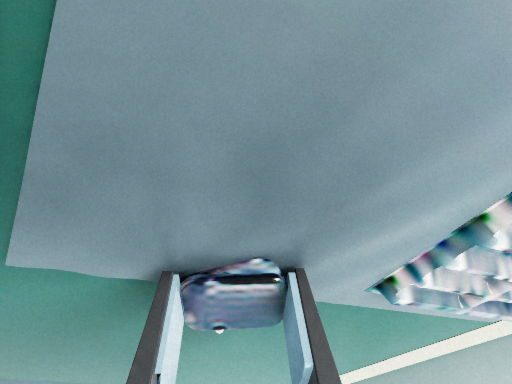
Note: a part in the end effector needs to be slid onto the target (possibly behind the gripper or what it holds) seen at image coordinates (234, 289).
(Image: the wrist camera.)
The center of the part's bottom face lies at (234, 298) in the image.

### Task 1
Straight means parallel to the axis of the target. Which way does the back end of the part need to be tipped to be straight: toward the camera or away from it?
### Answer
The back end needs to be tipped away from the camera.
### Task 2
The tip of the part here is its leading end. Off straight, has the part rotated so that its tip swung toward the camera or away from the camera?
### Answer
Away from the camera
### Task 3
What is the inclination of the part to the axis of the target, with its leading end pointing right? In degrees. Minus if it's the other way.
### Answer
1
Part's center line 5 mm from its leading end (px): (234, 308)
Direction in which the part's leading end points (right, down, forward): [-0.07, -0.59, 0.81]
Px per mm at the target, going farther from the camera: 1.0
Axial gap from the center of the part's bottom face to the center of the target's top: 4.1 mm
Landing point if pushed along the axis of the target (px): (234, 290)
